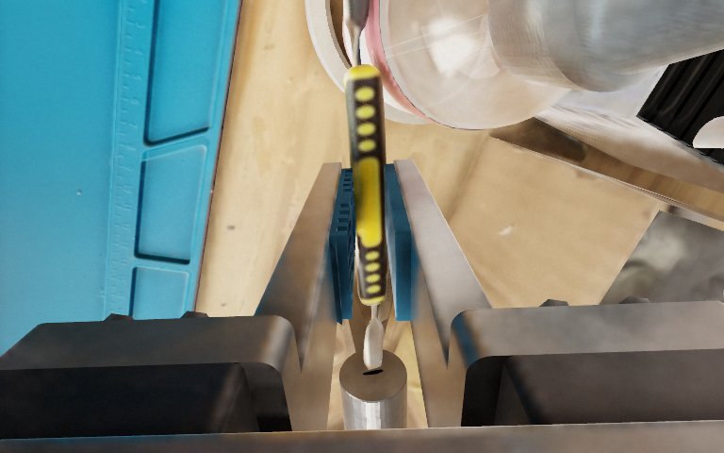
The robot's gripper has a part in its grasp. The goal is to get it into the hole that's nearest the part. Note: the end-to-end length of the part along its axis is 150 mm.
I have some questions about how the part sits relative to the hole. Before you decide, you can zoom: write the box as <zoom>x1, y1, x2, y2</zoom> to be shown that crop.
<zoom>320, 290, 450, 420</zoom>
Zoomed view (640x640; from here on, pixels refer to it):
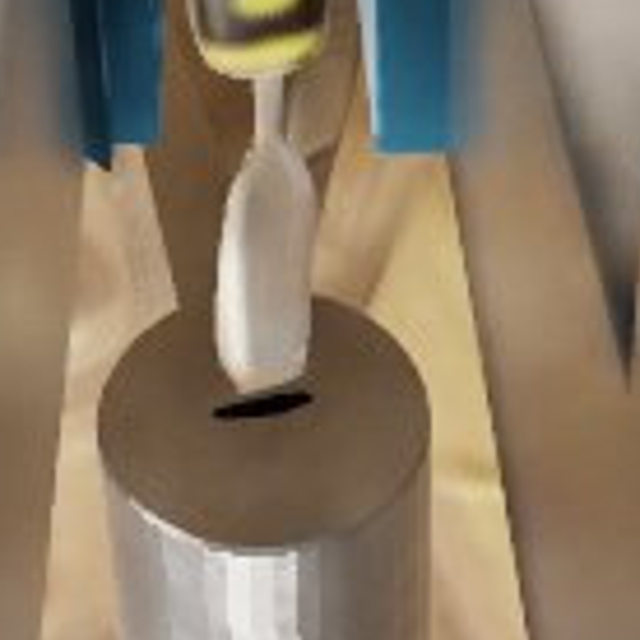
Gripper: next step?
Swing the part's rear end 3 degrees farther from the camera, pivoting on its leading end. Move the part 1 mm left and 5 mm farther from the camera. Then push it straight in.
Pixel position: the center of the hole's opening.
[263, 407]
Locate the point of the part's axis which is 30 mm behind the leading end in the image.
[256, 109]
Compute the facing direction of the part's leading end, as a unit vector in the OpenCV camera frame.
[0.04, 0.88, 0.47]
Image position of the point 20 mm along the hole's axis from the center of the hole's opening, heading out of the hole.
[253, 232]
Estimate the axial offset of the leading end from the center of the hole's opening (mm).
8 mm
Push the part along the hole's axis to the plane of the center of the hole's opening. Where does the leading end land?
[271, 453]
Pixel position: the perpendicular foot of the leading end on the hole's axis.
[259, 340]
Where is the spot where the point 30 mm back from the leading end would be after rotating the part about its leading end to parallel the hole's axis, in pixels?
[253, 97]
